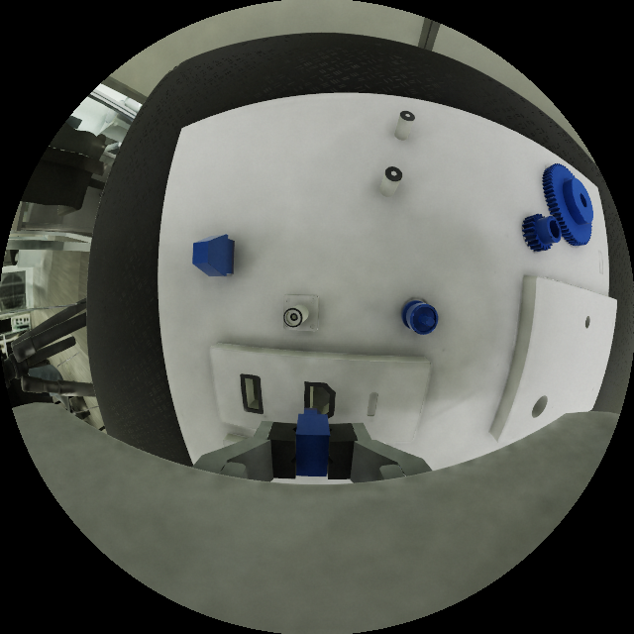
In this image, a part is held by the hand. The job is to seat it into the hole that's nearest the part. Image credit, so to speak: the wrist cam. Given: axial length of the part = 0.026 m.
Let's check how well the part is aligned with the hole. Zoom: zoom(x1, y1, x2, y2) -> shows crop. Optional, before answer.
zoom(250, 360, 380, 490)
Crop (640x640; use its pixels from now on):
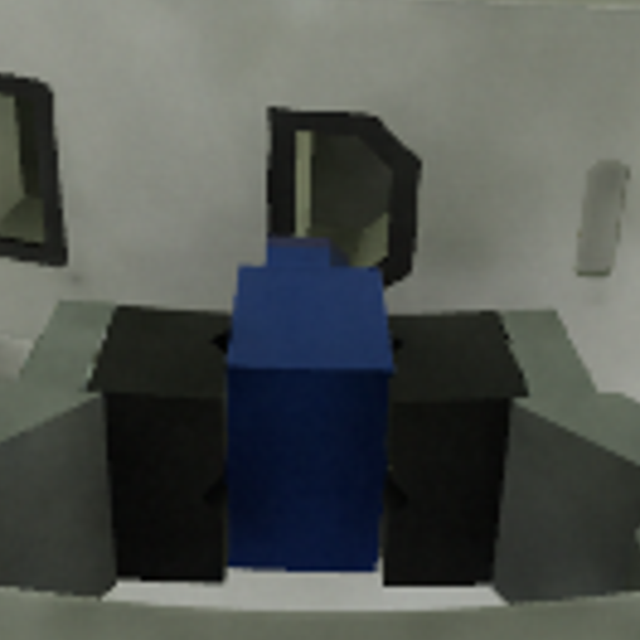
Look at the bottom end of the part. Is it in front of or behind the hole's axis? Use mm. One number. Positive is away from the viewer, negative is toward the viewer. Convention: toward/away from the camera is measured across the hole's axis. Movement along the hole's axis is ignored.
4.7
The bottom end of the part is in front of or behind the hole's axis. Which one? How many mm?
4.7 mm behind
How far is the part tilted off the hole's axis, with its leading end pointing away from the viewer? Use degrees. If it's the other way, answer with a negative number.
7
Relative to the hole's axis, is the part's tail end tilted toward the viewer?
yes
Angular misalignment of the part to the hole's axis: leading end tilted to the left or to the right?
left
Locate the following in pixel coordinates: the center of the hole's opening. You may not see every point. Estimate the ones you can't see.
[341, 212]
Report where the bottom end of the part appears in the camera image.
[305, 311]
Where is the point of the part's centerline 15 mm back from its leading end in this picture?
[305, 398]
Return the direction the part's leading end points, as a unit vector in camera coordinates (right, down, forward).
[-0.02, -0.05, 1.00]
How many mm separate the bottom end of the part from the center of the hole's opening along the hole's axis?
12.1 mm
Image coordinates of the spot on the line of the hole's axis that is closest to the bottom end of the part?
[324, 276]
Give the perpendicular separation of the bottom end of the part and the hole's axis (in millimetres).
4.8
